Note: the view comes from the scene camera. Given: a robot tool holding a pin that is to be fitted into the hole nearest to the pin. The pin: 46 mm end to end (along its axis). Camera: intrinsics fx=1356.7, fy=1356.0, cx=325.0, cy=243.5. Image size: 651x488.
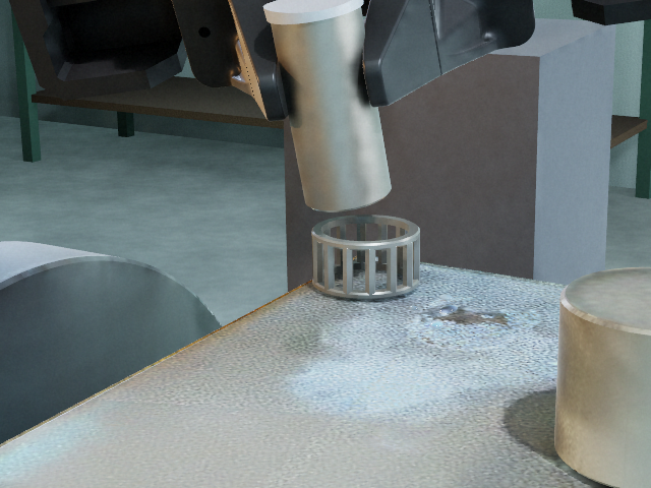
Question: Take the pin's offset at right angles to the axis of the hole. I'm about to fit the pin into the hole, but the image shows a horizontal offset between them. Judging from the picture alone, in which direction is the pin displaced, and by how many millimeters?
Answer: Left, 3.9 mm.
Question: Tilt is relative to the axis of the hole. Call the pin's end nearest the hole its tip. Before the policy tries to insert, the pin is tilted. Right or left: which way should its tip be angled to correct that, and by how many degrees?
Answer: Left, 9.1 degrees
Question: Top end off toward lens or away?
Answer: toward
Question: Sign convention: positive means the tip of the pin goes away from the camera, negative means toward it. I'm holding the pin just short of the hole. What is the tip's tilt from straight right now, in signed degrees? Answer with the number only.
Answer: 5.2
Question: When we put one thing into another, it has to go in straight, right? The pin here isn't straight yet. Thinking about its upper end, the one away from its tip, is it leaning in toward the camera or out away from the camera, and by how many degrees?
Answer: In toward the camera, 5.2 degrees.
